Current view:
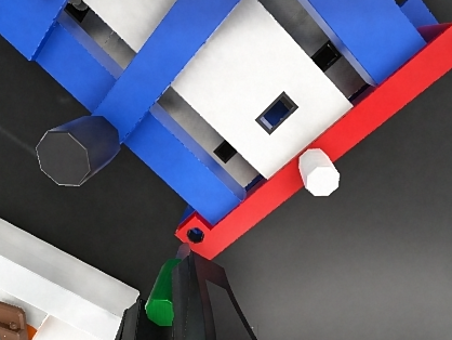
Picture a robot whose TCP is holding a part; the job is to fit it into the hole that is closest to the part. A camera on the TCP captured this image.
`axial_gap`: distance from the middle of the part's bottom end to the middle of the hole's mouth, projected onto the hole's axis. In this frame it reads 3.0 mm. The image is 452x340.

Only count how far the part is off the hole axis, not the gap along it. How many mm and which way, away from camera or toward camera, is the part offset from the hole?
5 mm away from the camera.
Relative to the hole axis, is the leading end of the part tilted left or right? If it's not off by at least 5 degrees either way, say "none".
none
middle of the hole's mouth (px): x=195, y=235
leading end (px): x=186, y=244
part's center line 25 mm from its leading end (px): x=177, y=271
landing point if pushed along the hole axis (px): x=187, y=241
